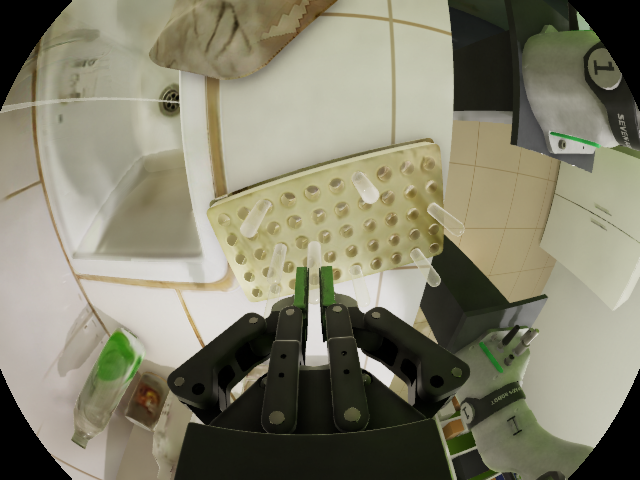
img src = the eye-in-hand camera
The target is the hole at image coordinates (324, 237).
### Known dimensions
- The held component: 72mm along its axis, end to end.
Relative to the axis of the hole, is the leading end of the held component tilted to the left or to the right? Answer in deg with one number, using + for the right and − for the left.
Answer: 0
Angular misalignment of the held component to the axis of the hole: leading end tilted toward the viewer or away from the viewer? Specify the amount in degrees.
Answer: away, 1°
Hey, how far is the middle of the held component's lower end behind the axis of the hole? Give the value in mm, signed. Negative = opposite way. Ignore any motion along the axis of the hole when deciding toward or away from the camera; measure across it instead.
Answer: +2.7
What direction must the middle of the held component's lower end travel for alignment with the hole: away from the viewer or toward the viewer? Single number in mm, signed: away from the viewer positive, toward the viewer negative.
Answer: -2.7
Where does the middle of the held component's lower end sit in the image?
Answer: x=314, y=246
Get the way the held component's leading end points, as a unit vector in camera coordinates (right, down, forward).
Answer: [-0.02, -0.43, 0.90]
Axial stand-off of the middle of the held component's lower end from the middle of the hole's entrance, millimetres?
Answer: 11.4 mm
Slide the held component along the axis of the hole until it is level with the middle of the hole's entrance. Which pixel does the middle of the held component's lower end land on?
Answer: x=314, y=240
